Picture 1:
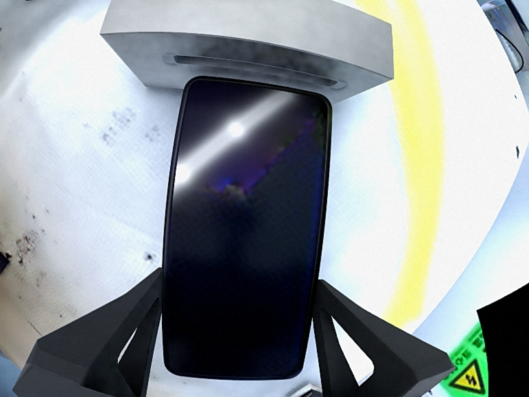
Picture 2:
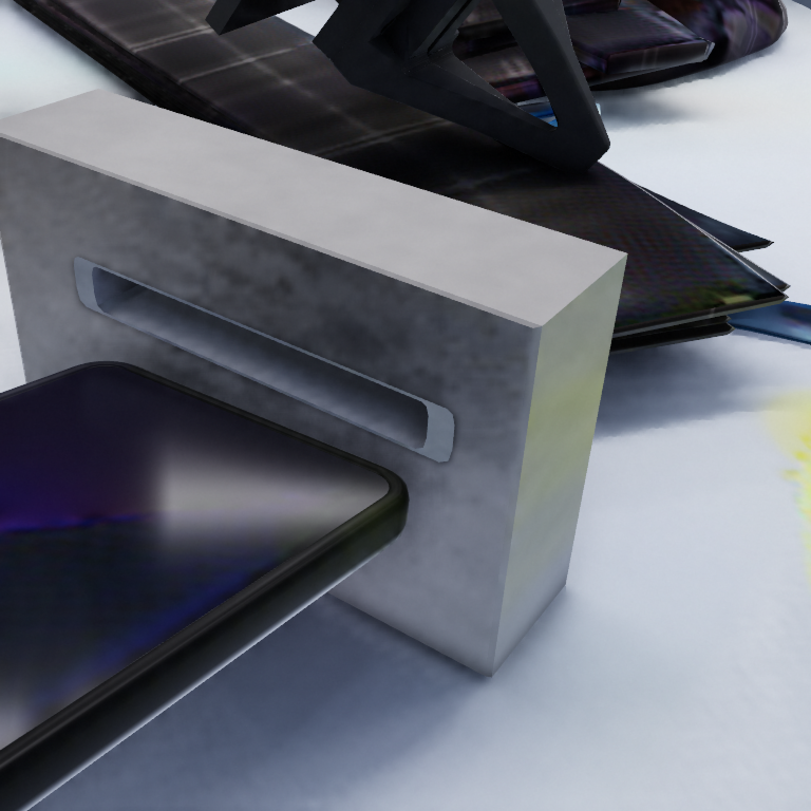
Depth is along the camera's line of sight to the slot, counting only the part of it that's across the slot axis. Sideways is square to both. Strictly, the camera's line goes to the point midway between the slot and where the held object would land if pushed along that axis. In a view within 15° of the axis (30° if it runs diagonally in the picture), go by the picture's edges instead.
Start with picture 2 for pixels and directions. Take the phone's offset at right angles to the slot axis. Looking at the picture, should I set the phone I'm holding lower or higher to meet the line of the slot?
higher
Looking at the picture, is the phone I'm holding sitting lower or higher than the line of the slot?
lower
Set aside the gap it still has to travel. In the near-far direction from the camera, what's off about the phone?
It's too far from the camera.
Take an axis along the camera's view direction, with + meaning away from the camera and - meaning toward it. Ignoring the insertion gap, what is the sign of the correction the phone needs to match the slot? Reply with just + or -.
-
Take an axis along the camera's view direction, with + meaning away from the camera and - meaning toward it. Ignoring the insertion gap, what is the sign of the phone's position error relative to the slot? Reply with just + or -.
+
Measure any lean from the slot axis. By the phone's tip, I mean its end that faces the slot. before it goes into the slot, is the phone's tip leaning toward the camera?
no
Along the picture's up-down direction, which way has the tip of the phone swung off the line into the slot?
Downward
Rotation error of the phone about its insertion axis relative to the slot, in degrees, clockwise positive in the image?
-3
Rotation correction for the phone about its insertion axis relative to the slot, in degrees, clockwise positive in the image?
+3
